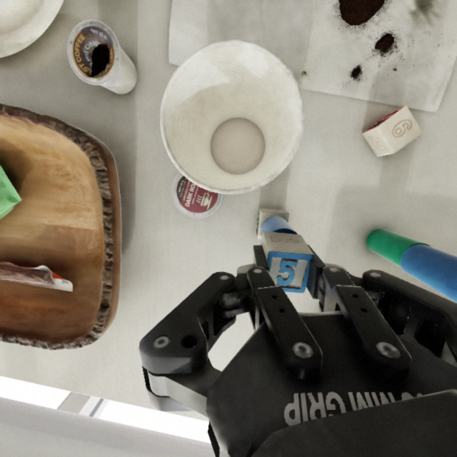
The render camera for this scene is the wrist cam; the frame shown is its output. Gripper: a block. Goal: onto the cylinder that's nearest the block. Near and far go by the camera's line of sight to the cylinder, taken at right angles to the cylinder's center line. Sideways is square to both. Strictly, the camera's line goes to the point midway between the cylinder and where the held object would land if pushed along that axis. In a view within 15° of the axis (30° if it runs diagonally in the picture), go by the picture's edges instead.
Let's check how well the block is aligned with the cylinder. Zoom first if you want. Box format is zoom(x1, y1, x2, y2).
zoom(260, 200, 360, 300)
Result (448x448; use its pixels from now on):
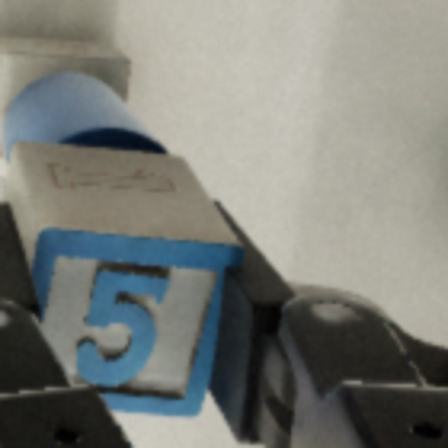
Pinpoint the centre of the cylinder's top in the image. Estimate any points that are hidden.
[105, 209]
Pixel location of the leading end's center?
[84, 227]
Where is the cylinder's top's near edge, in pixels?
[70, 136]
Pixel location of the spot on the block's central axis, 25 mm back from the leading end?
[115, 307]
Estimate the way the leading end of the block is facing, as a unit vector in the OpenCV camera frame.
[0.02, -0.38, 0.92]
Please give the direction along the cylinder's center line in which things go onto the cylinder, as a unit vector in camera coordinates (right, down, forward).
[0.08, -0.21, 0.97]
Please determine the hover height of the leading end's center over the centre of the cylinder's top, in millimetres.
5.2 mm
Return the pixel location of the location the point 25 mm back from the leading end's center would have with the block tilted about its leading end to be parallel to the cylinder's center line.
[107, 279]
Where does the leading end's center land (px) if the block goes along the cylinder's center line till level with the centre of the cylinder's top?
[80, 218]
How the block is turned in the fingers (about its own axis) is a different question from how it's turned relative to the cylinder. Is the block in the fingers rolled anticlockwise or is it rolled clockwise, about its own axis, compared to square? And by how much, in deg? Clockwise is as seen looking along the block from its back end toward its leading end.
Clockwise, 7.4 degrees
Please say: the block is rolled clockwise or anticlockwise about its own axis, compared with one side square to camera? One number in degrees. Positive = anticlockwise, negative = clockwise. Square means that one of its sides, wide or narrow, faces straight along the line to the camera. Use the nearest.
-28.8
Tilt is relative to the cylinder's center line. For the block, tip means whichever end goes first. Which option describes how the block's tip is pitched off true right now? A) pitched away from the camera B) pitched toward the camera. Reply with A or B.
B
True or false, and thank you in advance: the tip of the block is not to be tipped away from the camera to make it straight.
False
